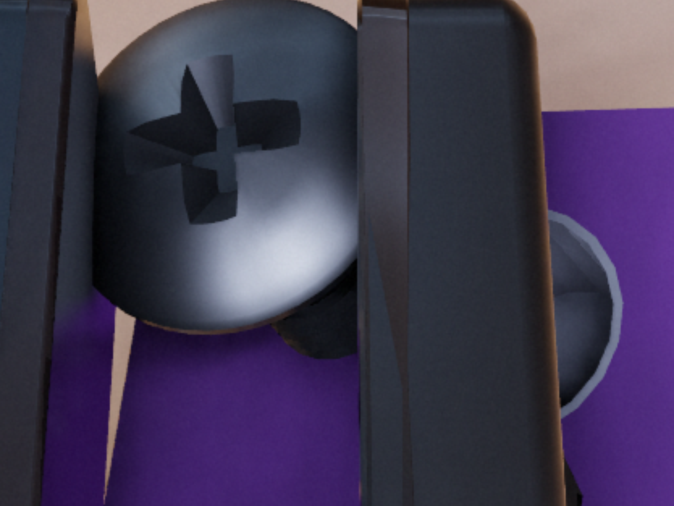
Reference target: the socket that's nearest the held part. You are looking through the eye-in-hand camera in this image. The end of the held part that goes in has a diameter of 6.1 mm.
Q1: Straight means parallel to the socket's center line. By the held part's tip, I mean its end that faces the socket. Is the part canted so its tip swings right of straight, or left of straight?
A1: Left

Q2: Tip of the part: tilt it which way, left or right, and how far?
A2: 5.8° to the right

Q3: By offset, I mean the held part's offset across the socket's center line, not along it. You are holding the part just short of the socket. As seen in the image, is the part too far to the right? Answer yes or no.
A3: No

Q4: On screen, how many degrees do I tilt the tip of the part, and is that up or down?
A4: 1.9°, up

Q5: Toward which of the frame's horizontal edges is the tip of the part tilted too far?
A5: Toward the bottom edge

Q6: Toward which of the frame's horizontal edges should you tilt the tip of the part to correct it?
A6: Toward the top edge
